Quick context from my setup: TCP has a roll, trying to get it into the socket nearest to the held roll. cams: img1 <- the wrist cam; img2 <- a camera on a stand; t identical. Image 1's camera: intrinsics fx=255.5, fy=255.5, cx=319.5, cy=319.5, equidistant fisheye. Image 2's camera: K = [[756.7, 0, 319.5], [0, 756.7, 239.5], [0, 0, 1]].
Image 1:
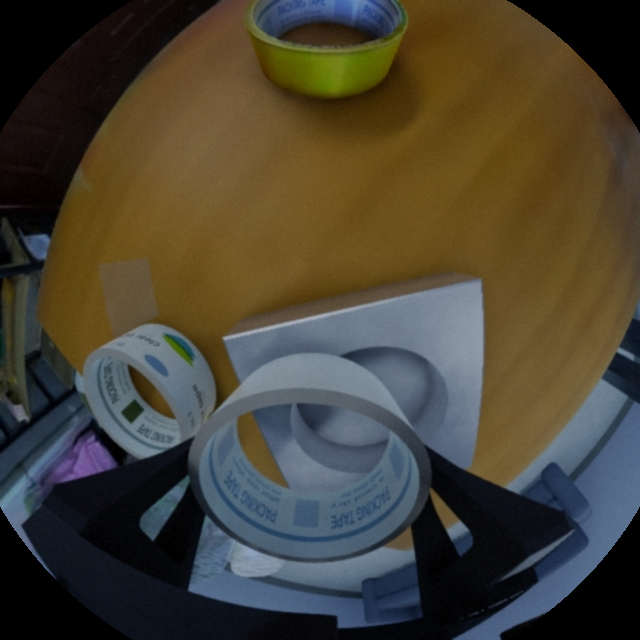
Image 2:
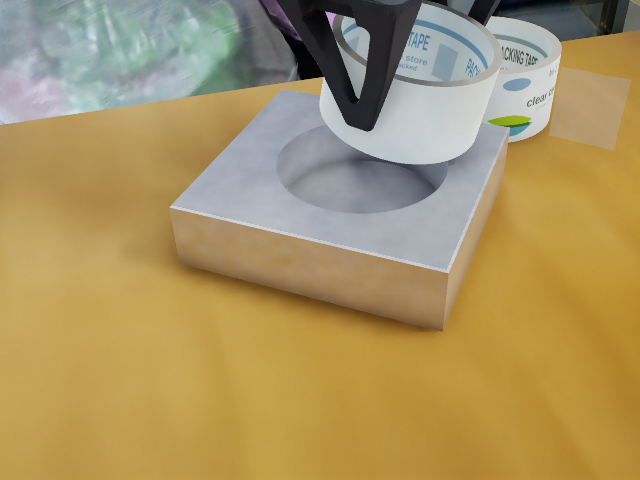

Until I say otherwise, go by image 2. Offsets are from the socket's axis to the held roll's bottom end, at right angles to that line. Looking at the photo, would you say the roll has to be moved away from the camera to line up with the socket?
No
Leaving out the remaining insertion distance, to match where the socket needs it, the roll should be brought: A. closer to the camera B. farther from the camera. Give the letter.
A
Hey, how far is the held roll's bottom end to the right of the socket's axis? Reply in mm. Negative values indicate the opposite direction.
18.8
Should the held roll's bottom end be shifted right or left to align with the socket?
Left
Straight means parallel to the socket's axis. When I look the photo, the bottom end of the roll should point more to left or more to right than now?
right
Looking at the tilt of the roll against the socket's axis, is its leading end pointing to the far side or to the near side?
Far side
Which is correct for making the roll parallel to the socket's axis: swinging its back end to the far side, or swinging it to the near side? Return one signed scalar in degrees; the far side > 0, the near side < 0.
5
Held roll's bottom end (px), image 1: [312, 437]
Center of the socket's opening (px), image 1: [372, 421]
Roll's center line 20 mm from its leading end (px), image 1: [310, 461]
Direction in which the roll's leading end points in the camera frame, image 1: [0.02, -0.08, 1.00]
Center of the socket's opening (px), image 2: [361, 162]
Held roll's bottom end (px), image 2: [398, 113]
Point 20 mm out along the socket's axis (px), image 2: [361, 129]
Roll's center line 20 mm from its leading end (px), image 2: [406, 81]
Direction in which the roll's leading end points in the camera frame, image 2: [-0.14, 0.71, 0.69]
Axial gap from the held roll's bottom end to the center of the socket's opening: 14.6 mm
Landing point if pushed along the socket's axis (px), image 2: [397, 137]
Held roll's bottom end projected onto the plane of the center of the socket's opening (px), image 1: [313, 419]
